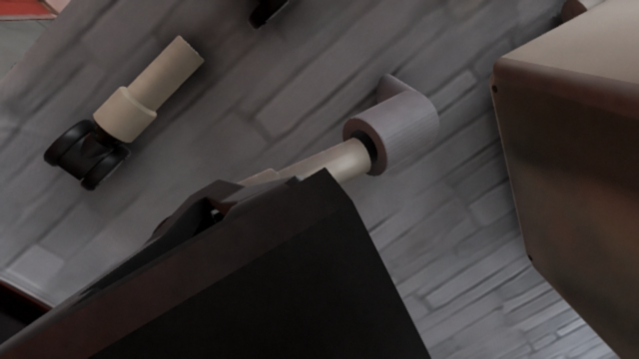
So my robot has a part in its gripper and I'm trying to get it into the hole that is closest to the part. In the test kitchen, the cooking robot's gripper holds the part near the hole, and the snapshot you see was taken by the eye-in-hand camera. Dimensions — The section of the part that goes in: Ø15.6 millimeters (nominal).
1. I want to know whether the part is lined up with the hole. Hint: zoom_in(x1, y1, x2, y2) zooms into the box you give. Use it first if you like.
zoom_in(290, 100, 390, 200)
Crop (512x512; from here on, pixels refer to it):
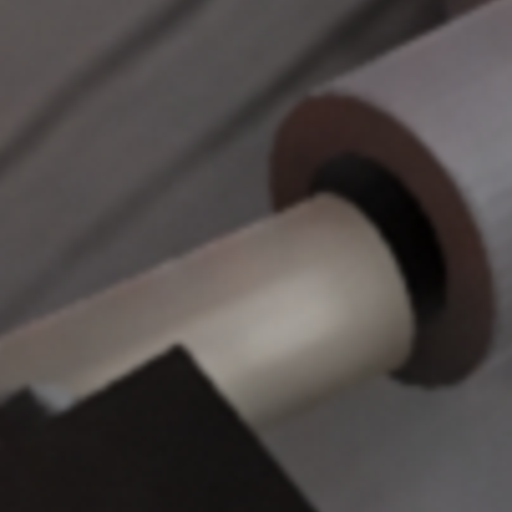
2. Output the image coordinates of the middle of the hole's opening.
(375, 245)
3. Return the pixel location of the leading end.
(362, 280)
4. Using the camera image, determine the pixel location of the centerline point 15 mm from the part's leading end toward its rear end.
(206, 352)
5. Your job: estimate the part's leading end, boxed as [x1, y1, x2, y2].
[312, 191, 416, 366]
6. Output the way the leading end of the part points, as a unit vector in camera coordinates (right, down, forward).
[0.88, -0.41, 0.25]
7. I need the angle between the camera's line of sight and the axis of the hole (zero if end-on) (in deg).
55.7°
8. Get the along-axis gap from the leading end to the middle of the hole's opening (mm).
1.7 mm
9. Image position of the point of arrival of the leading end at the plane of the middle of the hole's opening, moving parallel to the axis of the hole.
(377, 271)
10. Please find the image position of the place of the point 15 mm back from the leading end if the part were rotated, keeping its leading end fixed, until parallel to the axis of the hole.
(224, 359)
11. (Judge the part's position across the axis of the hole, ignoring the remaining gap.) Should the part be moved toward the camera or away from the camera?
toward the camera
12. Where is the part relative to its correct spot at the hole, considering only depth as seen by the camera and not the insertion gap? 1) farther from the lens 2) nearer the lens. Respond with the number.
1
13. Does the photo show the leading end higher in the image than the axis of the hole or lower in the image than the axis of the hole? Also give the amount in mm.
lower, 2.0 mm
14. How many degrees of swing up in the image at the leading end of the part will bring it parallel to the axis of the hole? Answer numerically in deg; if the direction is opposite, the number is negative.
4.6
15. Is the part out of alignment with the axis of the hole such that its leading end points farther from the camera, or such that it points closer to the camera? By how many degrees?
closer, 10.3°
